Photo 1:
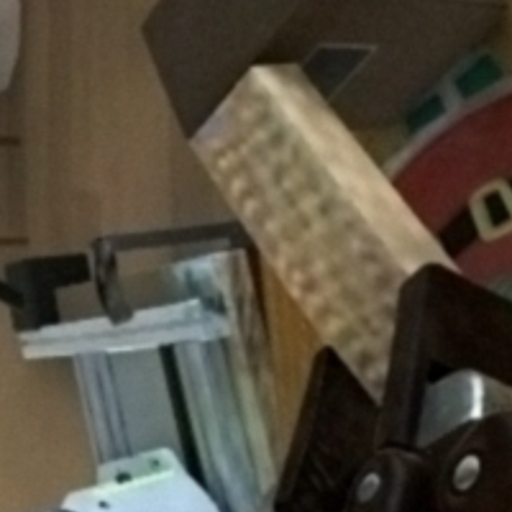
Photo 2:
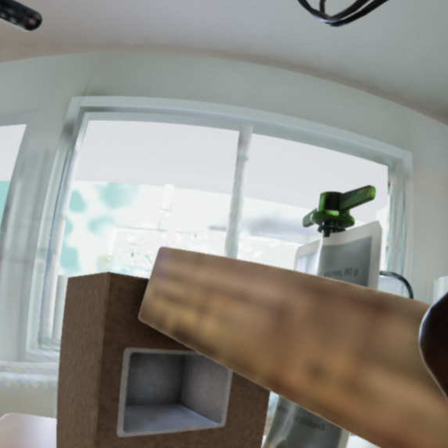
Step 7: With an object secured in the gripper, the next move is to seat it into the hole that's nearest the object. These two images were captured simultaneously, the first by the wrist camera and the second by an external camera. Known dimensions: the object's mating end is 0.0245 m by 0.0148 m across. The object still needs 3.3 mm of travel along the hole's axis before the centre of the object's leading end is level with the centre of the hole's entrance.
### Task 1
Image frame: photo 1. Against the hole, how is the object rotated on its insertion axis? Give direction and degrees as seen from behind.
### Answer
Clockwise 5°

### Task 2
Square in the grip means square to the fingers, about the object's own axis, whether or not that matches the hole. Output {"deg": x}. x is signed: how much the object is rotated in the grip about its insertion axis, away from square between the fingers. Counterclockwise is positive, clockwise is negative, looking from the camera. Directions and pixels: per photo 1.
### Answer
{"deg": -6}

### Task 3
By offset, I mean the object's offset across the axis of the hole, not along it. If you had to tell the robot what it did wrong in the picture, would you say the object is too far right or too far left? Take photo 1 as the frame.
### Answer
I'd say it's too far left.

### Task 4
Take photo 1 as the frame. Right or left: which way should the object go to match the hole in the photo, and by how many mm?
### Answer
Right, 15 mm

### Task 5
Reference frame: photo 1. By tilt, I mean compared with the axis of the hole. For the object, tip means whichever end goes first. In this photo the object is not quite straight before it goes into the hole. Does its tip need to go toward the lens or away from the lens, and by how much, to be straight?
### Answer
Away from the lens, 6°

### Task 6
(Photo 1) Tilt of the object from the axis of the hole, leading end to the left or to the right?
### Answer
Left

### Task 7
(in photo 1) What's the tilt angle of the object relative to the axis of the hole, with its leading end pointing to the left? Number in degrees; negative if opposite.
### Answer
9

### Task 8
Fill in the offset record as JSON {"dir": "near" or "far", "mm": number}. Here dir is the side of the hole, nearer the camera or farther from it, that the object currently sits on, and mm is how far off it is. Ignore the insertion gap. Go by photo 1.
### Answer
{"dir": "near", "mm": 15}

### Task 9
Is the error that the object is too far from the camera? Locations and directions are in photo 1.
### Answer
No

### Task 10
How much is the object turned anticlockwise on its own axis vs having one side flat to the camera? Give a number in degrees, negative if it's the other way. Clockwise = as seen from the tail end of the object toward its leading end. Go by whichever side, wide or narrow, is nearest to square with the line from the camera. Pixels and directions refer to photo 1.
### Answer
36

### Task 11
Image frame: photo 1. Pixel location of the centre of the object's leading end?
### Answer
(241, 102)

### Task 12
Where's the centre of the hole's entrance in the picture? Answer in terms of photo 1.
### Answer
(313, 86)

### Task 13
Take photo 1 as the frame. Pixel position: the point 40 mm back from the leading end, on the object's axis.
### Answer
(356, 259)

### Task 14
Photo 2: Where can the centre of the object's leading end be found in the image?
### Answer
(195, 295)

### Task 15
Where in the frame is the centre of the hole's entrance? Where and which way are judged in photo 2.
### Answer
(180, 392)

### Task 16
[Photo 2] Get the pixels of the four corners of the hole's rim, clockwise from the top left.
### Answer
(129, 351), (230, 356), (221, 423), (122, 433)

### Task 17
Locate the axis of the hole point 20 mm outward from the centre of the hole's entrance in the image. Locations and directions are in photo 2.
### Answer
(240, 418)

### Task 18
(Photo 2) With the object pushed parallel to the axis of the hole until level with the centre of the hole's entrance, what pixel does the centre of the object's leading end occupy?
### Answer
(186, 295)

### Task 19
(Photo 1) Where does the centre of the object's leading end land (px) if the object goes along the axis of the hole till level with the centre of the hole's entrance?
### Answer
(235, 90)

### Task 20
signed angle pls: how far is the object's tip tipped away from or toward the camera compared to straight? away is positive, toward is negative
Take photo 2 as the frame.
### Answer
-4°

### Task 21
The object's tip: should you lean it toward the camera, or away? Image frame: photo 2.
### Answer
away
